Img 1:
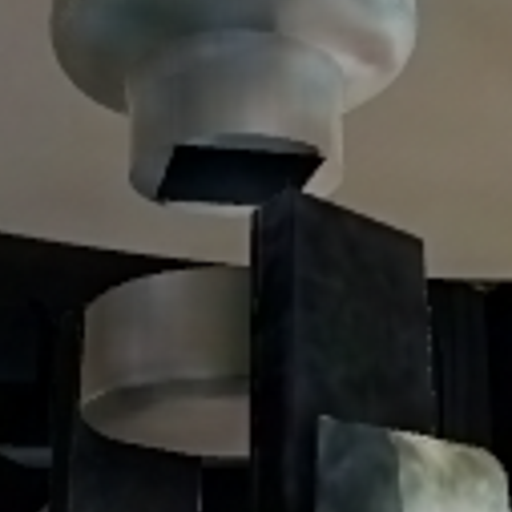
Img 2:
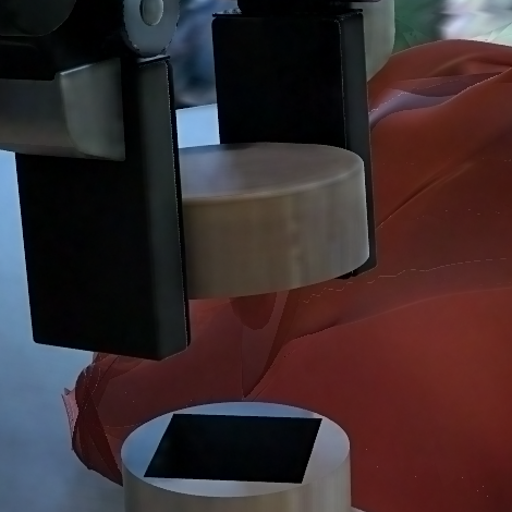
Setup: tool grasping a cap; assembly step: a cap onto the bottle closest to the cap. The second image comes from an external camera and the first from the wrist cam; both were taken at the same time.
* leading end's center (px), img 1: (236, 327)
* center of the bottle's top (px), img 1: (236, 178)
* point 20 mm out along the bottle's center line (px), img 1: (238, 313)
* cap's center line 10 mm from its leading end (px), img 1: (235, 401)
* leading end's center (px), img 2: (222, 262)
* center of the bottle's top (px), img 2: (234, 447)
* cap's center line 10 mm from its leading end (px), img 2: (216, 189)
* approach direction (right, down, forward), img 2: [0.06, 0.94, 0.35]
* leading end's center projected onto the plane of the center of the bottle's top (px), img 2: (229, 425)
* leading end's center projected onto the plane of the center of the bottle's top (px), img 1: (234, 158)
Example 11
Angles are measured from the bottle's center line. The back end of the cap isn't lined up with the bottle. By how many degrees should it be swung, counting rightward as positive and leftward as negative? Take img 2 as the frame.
+2°
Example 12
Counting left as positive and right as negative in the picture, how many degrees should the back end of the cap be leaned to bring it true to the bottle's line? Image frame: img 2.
-2°
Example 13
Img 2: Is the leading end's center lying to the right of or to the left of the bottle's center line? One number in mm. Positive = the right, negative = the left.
-0.6
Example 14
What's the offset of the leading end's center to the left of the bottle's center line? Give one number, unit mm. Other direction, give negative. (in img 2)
0.6
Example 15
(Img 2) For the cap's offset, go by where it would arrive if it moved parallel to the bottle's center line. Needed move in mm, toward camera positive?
7.3 mm
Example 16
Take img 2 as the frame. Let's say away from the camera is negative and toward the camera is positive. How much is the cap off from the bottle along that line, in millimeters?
-7.3 mm
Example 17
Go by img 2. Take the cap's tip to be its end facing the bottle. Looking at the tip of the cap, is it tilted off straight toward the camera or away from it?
Toward
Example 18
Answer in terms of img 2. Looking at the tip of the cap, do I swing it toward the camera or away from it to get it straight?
Away
